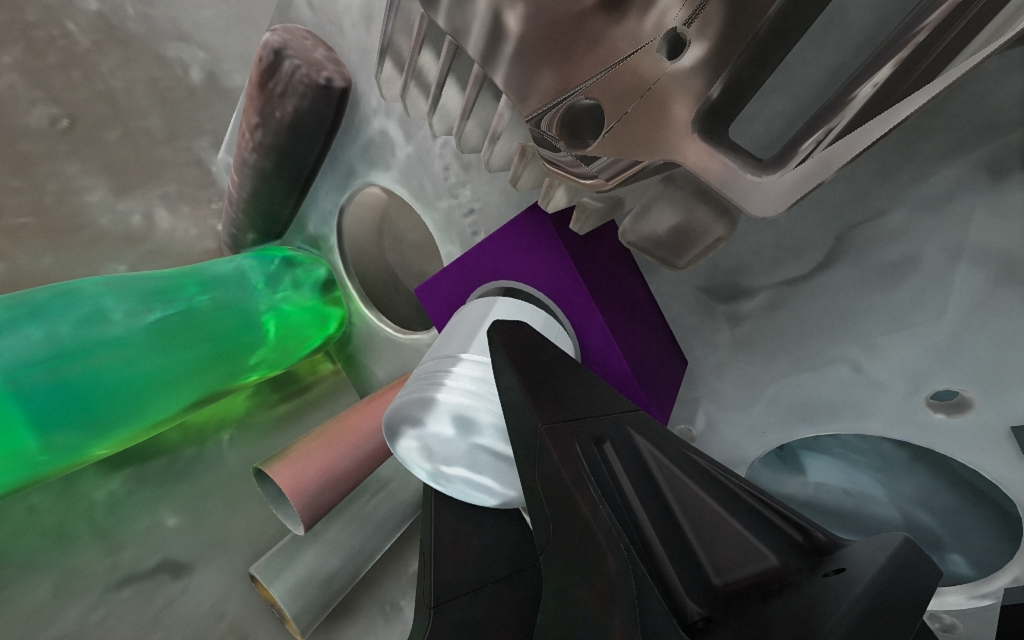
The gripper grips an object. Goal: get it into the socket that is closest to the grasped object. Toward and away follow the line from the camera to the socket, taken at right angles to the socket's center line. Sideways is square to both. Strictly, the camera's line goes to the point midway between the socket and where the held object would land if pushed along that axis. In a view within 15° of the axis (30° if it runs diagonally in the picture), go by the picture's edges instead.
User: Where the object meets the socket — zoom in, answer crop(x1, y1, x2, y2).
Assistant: crop(330, 210, 650, 530)
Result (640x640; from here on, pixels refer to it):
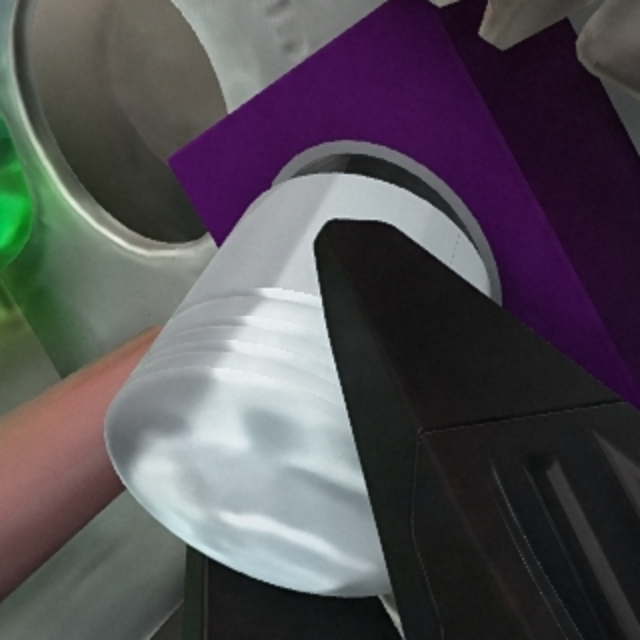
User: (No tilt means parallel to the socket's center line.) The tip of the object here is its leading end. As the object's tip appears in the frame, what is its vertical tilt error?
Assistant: Tip tilted up
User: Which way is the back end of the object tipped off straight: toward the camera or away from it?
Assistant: The back end is tipped toward the camera.
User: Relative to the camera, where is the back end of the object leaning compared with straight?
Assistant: Toward the camera
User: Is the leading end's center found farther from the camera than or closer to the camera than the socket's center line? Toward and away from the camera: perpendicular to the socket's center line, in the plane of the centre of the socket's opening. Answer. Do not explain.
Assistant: Closer
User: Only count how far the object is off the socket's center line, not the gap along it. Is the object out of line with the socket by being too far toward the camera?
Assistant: Yes
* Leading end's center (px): (359, 283)
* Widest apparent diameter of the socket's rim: 255 px
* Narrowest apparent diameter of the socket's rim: 188 px
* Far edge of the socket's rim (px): (306, 327)
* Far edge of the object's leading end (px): (290, 343)
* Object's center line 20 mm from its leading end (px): (321, 370)
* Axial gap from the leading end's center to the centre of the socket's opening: 9 mm
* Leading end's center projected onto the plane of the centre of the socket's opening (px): (386, 260)
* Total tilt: 18°
